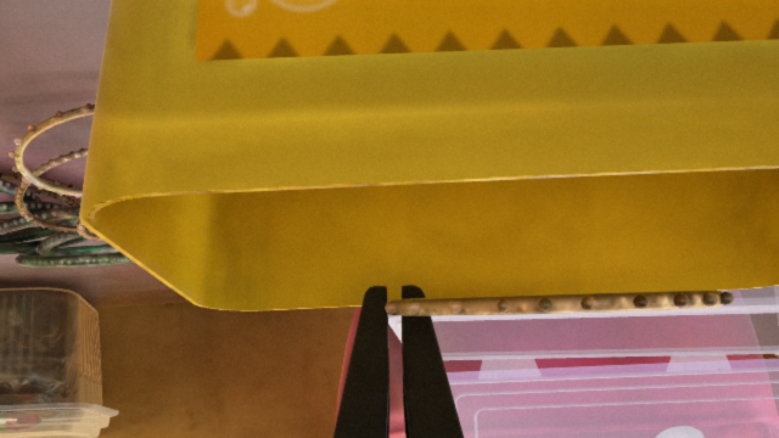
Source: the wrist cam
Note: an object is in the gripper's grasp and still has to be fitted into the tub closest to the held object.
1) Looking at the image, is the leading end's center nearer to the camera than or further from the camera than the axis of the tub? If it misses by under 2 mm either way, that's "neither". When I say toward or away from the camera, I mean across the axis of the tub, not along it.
Further
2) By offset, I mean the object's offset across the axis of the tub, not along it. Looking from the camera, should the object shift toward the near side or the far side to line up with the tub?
Near side
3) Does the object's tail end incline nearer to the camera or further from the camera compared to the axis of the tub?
Further
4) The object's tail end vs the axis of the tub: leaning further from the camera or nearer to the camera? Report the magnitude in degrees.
Further, 9.5°
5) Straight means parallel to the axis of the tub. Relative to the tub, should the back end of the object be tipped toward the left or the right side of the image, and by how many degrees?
Toward the right side, 3.3 degrees
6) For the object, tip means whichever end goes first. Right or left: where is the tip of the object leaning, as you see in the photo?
right
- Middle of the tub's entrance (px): [540, 254]
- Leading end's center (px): [547, 295]
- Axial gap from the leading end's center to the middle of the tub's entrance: 5.7 mm
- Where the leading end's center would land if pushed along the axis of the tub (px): [544, 262]
